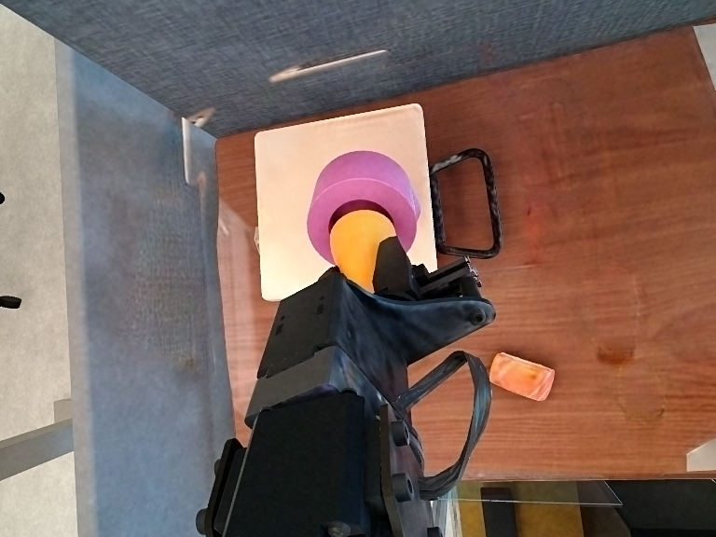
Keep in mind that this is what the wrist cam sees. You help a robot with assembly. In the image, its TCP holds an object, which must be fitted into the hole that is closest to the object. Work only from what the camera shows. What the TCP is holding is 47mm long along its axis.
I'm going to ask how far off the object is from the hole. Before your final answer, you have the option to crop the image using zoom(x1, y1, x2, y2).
zoom(300, 160, 460, 320)
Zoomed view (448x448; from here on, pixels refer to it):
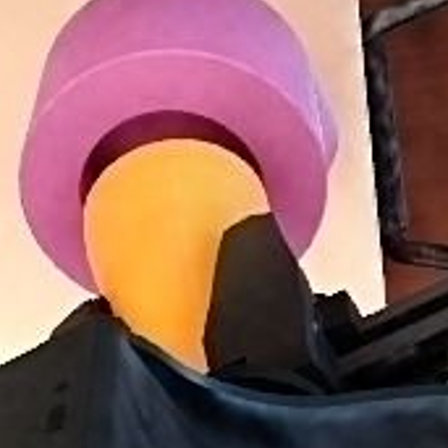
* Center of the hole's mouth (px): [172, 194]
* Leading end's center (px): [175, 211]
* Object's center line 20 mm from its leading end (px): [188, 280]
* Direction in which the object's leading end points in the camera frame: [-0.11, -0.70, 0.71]
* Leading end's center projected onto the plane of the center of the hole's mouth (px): [176, 194]

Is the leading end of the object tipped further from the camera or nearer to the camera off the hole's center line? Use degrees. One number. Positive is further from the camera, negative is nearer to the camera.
-7

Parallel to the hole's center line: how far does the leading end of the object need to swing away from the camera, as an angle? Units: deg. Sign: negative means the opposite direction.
7

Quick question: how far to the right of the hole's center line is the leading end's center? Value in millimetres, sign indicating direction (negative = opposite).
0.7

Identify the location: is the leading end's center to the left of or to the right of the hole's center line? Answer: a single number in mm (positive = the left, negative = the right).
-0.7

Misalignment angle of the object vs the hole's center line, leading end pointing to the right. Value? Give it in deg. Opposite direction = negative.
-8

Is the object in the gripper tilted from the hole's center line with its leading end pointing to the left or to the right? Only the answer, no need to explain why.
Left
